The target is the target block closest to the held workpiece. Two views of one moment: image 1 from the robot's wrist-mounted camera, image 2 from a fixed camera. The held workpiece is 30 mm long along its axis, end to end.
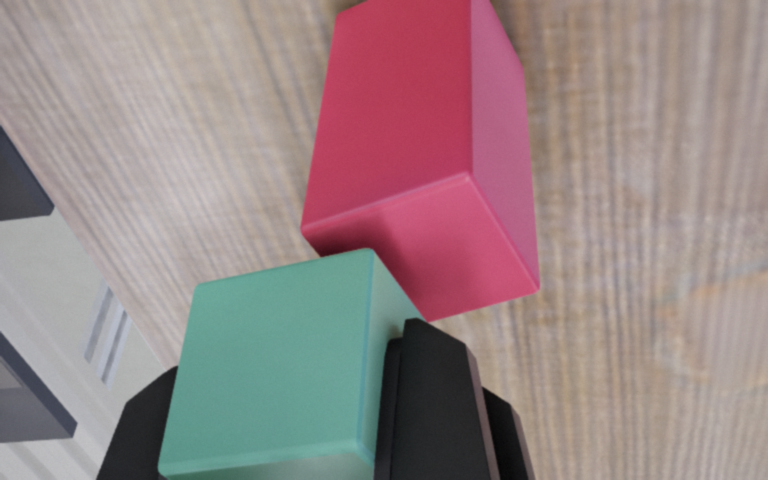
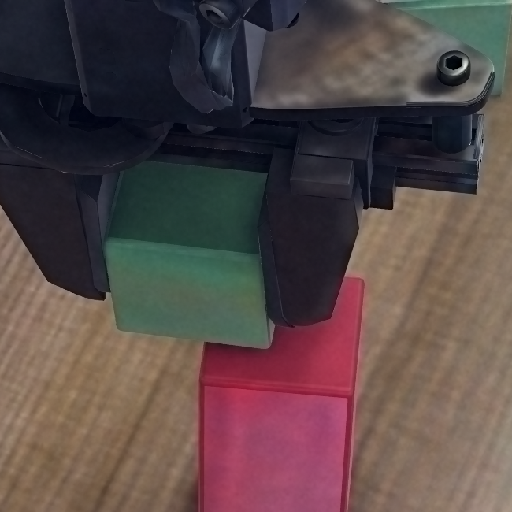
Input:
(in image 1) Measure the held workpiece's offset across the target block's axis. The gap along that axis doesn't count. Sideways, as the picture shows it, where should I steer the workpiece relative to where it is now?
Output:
Further right
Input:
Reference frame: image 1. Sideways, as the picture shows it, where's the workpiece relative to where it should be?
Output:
Too far left
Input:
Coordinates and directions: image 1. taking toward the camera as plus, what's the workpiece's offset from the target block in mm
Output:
-4.5 mm
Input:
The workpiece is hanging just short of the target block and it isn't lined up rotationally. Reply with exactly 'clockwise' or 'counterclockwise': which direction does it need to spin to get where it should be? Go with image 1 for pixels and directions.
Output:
counterclockwise
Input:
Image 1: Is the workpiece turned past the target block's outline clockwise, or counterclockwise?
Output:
clockwise
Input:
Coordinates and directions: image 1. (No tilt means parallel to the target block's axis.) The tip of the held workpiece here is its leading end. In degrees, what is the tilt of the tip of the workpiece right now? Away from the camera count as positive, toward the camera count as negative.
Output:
-7°
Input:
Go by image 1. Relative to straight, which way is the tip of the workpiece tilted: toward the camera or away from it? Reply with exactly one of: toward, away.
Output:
toward
